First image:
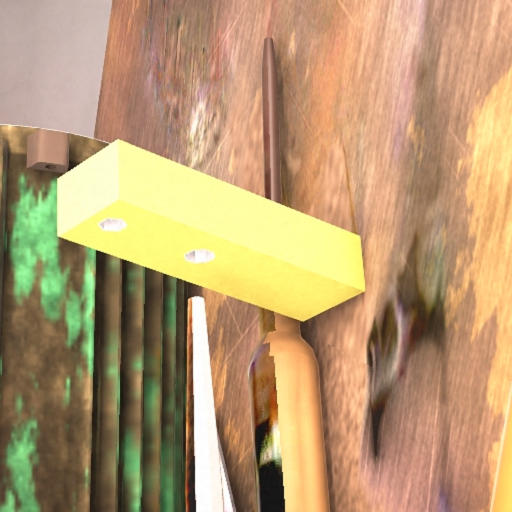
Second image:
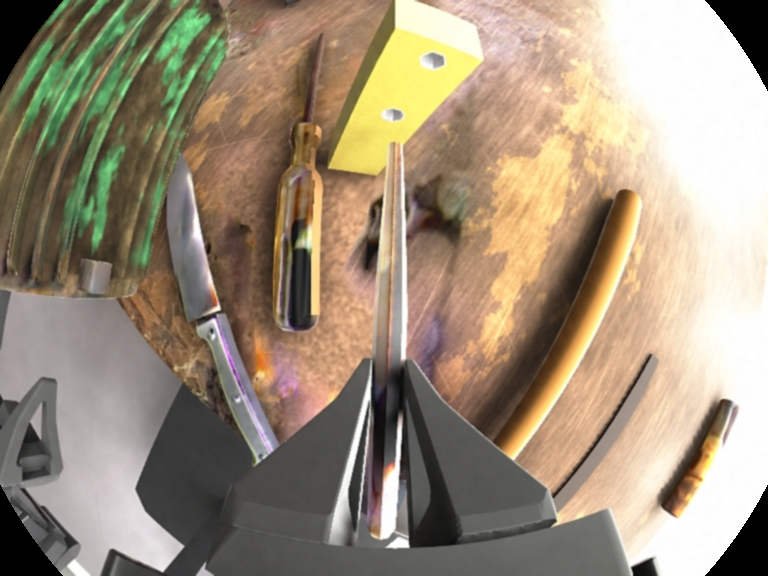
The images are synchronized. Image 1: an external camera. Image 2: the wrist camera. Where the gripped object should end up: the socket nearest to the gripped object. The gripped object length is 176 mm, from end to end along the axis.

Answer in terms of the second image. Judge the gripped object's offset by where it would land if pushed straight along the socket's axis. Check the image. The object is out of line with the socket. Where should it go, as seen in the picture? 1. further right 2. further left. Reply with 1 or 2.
2
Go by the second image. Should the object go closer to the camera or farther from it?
Farther
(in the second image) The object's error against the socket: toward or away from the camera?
Toward
